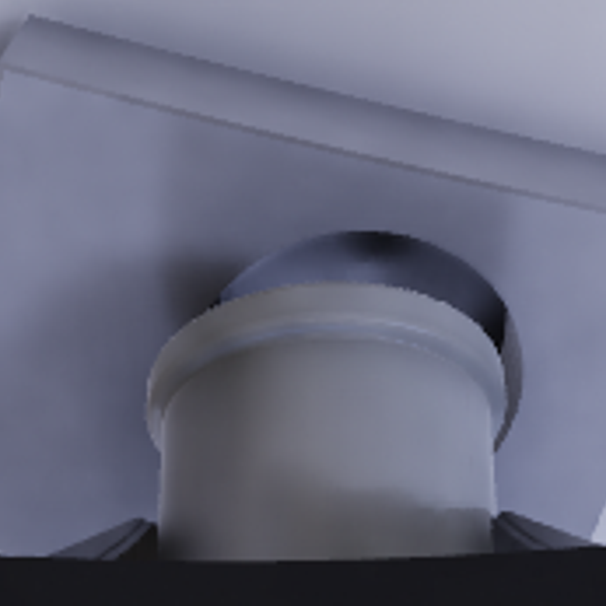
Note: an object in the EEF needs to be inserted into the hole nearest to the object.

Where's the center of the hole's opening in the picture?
[354, 387]
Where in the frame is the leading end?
[325, 387]
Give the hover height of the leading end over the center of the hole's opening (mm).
12.4 mm
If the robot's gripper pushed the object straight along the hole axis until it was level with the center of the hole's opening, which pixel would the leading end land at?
[323, 341]
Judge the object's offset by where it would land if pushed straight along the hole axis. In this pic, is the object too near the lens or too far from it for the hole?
Too near
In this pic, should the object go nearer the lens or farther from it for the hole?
Farther
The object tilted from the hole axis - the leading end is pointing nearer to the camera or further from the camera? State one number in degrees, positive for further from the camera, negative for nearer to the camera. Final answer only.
-25.3
